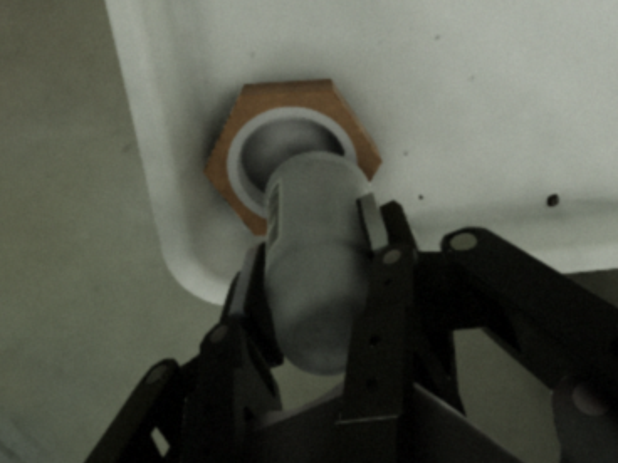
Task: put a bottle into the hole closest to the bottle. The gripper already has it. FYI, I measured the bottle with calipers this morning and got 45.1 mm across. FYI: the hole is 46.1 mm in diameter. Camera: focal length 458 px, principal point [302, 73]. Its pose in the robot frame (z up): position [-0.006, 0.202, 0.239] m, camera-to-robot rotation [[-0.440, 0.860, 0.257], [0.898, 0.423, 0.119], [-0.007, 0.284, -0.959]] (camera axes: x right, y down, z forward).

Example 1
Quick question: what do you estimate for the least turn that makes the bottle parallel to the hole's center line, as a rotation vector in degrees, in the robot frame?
[0, 1, 0]
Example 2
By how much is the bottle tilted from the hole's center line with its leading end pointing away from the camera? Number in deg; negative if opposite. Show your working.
Leading end at [318, 199]
50 mm back along its center line: [323, 282]
If it were straight, that would be at [322, 286]
The difference has a component of 3.3 px towards the camera
At about 2.62 px/mm, that's 3.3 / 2.62 = 1.3 mm
Its back end leans asin(1.3 / 50) = 1° that way, so its leading end points away from the camera
Final answer: +1
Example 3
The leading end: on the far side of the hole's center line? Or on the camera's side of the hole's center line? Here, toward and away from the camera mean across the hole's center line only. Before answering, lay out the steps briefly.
Leading end at [318, 199], hole at [292, 167]
Gap along the axis ≈ 3.0 mm
Pushed straight in, it lands at [317, 195]
Its miss has a component of 28.0 px away from the camera
Scale that way ≈ 2.11 px/mm
Offset = 28.0 / 2.11 = 13.3 mm
Final answer: Far side
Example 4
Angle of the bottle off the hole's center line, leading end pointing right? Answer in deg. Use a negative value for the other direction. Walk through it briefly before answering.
Leading end at [318, 199]
50 mm back along its center line: [323, 282]
If it were straight, that would be at [322, 286]
The difference has a component of 1.2 px right
At about 3.17 px/mm, that's 1.2 / 3.17 = 0.4 mm
Its back end leans asin(0.4 / 50) = 0° that way
Final answer: 0
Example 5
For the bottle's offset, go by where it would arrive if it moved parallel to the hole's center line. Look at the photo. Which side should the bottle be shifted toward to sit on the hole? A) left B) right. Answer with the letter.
A
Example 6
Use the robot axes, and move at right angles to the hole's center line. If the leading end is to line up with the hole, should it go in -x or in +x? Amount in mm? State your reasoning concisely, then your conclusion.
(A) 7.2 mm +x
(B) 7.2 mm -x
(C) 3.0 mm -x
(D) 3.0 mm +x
Move right ≈ -10.9 mm, along [-0.44, 0.90, 0.00]
Move away from the camera ≈ -13.3 mm, along [0.90, 0.44, 0.00]
x: -10.9 × -0.44 + -13.3 × 0.9 = -7.2 mm
Final answer: B
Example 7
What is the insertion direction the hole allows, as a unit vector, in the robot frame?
[0.00, 0.00, -1.00]
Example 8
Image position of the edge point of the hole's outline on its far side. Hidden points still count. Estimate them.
[292, 215]
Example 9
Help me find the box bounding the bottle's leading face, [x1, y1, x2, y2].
[264, 150, 371, 246]
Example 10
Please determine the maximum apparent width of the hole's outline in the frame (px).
110
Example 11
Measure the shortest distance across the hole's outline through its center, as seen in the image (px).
98
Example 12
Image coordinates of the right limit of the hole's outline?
[347, 167]
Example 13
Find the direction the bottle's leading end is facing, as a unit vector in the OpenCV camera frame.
[0.00, -0.26, 0.97]
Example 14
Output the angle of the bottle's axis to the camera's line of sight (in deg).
30
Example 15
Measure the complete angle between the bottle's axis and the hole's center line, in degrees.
2
